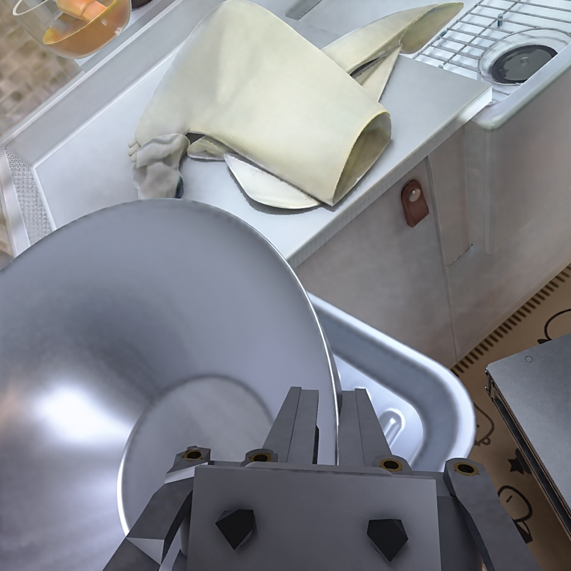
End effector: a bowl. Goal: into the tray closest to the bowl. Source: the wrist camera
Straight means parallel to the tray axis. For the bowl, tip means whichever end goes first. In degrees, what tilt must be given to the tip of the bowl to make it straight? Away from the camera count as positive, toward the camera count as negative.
-2°
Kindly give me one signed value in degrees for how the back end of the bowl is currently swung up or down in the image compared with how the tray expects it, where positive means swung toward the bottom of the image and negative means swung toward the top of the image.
+3°
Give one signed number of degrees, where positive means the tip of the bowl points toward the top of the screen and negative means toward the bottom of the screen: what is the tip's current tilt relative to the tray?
3
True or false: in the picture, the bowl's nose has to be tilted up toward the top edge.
False
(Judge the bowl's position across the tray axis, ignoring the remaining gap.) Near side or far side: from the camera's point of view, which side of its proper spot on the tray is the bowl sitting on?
Near side
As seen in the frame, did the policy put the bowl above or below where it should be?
Below
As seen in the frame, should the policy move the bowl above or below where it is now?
Above
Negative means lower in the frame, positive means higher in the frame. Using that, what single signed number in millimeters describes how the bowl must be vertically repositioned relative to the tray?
+22 mm
